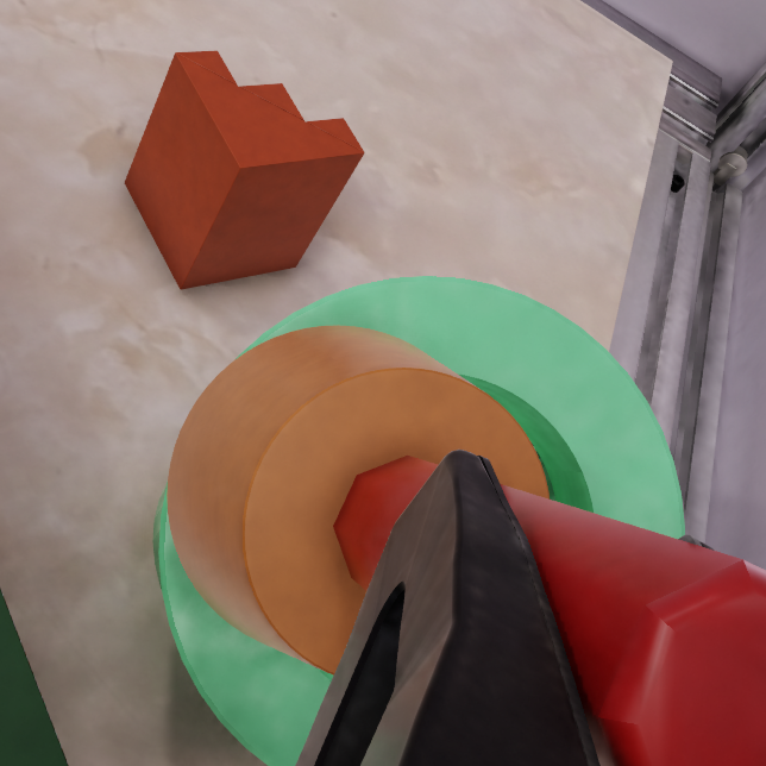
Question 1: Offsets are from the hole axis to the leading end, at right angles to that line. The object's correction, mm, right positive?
19.8 mm

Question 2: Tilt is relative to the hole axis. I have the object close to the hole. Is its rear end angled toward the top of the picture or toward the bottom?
Bottom

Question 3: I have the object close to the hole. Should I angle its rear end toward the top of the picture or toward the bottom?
Top

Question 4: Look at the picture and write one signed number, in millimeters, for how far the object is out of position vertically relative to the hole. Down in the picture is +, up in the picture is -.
-10.2 mm

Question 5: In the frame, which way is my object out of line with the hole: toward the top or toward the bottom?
top

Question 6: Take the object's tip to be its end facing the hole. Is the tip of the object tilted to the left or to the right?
The tip is tilted to the left.

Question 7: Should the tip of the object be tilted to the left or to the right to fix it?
The tip should be tilted to the right.
